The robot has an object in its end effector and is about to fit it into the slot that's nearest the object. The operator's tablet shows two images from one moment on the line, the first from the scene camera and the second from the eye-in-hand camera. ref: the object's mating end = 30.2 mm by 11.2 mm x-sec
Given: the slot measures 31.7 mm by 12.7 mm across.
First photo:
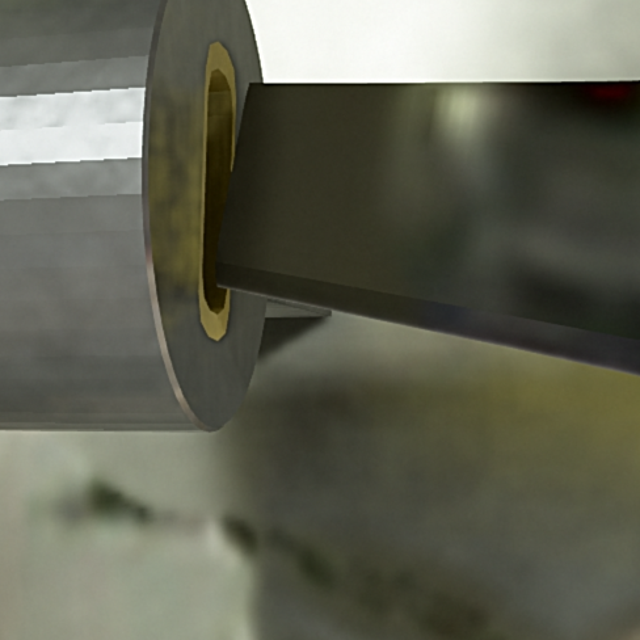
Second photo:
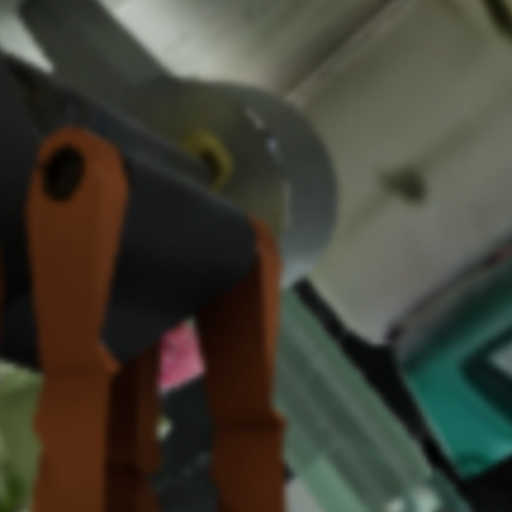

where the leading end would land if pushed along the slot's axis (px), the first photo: [218, 185]
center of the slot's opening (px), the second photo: [174, 189]
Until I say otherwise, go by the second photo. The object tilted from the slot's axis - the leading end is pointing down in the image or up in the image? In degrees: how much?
down, 11°
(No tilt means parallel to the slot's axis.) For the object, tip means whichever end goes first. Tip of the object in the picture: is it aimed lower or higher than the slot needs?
lower
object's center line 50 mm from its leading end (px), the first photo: [636, 225]
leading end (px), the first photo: [234, 185]
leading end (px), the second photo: [168, 191]
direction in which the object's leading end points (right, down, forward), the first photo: [-0.96, -0.15, 0.25]
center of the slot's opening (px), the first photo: [217, 192]
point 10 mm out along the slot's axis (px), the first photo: [293, 188]
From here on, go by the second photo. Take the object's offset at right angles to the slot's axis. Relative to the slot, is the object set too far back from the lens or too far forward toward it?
Too far back from the lens, 1 mm.
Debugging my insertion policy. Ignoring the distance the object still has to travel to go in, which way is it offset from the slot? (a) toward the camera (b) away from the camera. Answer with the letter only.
b
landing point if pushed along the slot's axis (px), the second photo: [172, 191]
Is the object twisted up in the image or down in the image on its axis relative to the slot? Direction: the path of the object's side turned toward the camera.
down
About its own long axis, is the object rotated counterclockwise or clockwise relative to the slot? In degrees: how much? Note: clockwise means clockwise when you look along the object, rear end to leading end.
clockwise, 15°
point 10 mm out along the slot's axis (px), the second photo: [156, 190]
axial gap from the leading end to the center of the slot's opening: 2 mm
